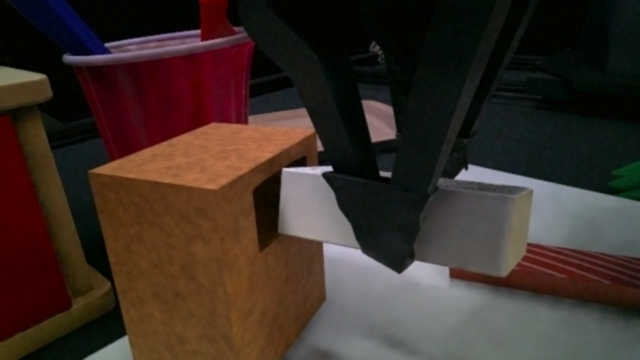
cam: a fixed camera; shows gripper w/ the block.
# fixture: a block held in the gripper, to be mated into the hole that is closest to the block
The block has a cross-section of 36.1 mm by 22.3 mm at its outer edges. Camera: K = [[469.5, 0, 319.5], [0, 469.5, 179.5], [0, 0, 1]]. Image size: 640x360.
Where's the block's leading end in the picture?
[305, 196]
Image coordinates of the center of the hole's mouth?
[284, 199]
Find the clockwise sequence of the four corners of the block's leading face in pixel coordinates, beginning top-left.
[280, 168], [331, 165], [326, 220], [275, 233]
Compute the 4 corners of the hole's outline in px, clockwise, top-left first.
[252, 188], [306, 152], [310, 209], [259, 254]
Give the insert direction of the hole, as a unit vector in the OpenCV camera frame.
[-0.90, -0.11, 0.42]
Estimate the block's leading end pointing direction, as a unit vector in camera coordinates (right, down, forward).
[-0.87, -0.11, 0.47]
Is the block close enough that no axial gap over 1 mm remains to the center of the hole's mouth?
No
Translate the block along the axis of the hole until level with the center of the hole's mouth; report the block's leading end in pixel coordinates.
[294, 195]
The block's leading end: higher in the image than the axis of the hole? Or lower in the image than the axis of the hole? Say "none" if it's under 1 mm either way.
Higher
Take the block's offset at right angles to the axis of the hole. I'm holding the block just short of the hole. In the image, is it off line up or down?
up
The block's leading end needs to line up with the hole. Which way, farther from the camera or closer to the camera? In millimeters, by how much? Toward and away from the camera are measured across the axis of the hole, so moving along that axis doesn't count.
Closer, 6.9 mm
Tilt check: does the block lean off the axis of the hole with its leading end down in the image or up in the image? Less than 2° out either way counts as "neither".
neither
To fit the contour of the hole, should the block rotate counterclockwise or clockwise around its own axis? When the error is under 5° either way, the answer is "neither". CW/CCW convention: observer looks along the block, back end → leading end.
Counterclockwise
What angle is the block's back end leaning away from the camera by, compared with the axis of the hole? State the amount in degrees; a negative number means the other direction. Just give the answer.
-4
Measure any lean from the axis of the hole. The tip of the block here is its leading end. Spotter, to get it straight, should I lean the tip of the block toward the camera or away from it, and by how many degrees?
Toward the camera, 4°
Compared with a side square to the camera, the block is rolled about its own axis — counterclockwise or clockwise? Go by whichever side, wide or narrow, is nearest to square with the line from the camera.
Counterclockwise
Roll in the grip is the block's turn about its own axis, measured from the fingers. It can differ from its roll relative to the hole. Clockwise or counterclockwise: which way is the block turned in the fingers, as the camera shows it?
clockwise
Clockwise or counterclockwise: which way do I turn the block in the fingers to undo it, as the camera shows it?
counterclockwise
